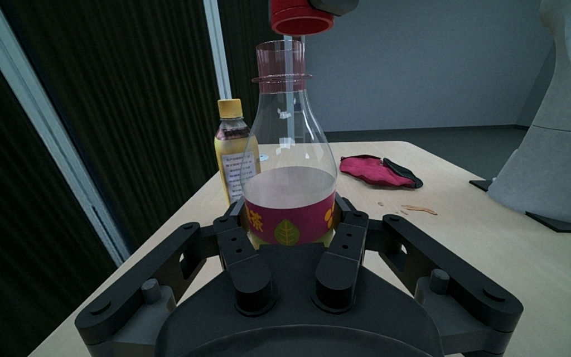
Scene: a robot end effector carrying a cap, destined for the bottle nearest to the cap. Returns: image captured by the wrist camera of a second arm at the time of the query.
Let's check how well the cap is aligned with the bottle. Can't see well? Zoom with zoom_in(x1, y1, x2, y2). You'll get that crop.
zoom_in(220, 0, 400, 180)
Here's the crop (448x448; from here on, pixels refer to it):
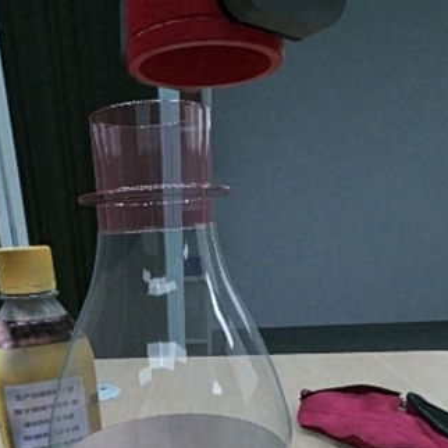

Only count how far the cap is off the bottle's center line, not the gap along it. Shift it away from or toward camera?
Away

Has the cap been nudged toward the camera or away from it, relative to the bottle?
Toward it

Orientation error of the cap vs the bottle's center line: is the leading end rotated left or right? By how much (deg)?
left, 2°

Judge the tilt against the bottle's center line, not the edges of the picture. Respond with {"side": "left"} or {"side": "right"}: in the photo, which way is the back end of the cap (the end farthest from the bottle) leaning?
{"side": "right"}

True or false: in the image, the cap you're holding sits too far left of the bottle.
False

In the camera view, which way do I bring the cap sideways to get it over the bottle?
To the left
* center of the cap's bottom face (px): x=204, y=68
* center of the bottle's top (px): x=149, y=113
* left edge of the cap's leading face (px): x=128, y=70
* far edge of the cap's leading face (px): x=201, y=89
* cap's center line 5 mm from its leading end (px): x=205, y=35
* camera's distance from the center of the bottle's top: 11.6 cm
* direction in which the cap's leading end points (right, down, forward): [0.02, 0.91, 0.42]
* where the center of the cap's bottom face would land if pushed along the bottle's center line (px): x=204, y=107
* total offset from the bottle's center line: 11.4 mm
